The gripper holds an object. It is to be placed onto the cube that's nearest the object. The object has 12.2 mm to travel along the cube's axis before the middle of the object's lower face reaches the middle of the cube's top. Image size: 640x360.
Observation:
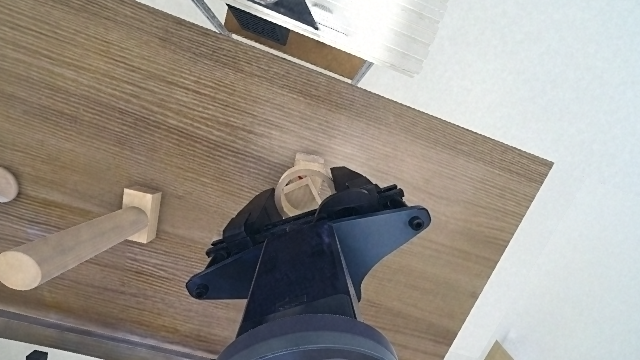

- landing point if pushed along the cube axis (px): [307, 187]
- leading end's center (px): [306, 191]
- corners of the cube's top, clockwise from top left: [274, 197], [308, 182], [323, 213], [290, 228]
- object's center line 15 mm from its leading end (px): [306, 198]
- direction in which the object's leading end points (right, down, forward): [-0.06, -0.28, 0.96]
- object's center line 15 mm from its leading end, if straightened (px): [305, 197]
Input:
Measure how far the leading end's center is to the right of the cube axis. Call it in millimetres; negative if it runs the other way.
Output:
3.4
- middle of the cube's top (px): [299, 205]
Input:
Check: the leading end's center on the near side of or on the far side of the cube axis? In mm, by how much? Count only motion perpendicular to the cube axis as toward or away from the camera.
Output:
near side, 15.9 mm
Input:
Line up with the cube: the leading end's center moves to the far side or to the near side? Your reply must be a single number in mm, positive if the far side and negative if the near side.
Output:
15.9
